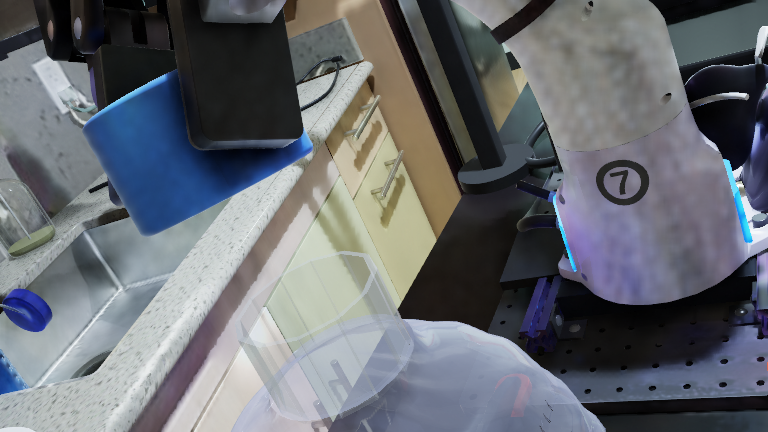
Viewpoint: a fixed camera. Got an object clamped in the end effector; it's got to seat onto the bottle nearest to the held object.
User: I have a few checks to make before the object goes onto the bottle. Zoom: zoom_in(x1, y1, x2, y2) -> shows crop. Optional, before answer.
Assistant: zoom_in(120, 22, 530, 432)
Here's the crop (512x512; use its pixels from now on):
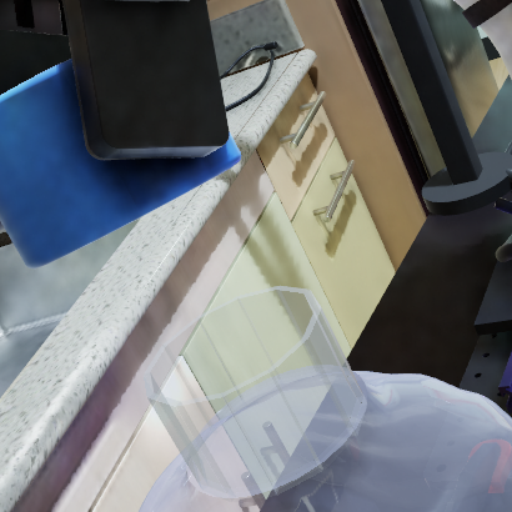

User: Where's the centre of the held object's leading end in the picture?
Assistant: (139, 215)

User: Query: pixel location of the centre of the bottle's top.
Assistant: (230, 342)

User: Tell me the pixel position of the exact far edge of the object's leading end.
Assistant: (138, 210)

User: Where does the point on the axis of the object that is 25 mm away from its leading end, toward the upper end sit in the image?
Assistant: (68, 87)

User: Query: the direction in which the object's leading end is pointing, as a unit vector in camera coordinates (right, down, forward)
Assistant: [0.46, 0.88, 0.15]

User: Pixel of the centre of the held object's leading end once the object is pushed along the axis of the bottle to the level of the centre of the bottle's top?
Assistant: (210, 345)

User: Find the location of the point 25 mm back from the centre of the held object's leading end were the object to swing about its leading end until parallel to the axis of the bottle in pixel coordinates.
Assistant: (69, 87)

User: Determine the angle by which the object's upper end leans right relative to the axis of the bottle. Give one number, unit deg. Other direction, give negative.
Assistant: 0

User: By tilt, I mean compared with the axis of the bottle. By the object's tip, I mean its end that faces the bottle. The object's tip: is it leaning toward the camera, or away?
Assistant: toward

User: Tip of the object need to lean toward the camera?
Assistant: No

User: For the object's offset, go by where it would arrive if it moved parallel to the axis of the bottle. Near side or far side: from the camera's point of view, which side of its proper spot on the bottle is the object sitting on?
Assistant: Far side

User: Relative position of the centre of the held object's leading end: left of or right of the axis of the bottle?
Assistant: Left

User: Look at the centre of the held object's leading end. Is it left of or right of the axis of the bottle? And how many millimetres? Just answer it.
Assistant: Left, 4 mm
